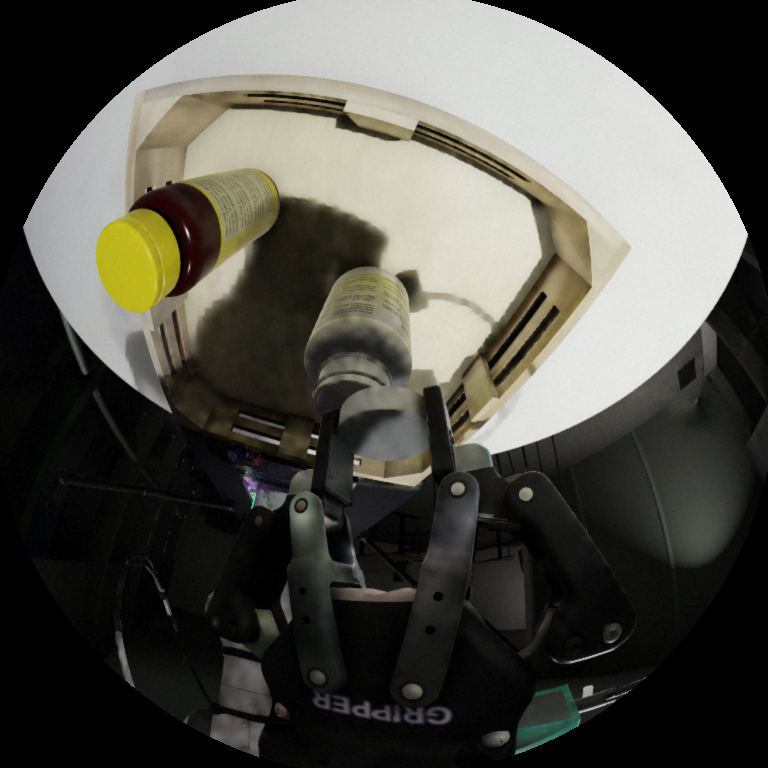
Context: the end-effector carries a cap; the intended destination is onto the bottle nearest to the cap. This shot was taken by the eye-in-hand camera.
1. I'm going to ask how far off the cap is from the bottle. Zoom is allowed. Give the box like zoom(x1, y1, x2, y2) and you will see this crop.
zoom(190, 240, 470, 520)
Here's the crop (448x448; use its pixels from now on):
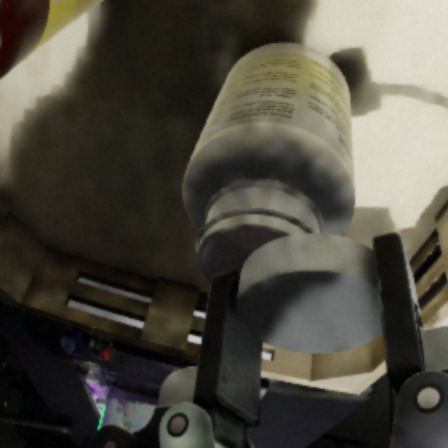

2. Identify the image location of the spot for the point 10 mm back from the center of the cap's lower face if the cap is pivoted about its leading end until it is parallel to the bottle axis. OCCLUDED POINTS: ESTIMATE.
[314, 315]

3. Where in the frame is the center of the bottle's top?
[256, 267]

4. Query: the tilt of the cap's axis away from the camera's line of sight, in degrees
53

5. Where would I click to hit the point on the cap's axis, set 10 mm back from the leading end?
[314, 315]

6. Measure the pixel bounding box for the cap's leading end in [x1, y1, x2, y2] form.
[240, 232, 390, 323]

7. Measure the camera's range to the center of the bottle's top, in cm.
12.4 cm

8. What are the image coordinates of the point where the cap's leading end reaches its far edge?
[307, 322]

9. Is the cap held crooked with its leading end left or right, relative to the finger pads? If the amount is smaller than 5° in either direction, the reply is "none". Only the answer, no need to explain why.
none

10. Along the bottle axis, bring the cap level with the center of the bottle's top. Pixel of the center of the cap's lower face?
[316, 266]

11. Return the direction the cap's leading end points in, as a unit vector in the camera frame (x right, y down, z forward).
[0.03, -0.72, 0.69]

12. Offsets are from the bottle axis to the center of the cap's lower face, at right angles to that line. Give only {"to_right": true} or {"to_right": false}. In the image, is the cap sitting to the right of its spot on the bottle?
{"to_right": true}

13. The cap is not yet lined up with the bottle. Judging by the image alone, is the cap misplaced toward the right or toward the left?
Toward the right

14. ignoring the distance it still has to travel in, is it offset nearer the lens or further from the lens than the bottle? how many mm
nearer the lens, 3 mm

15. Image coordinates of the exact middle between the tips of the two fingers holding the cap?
[312, 271]
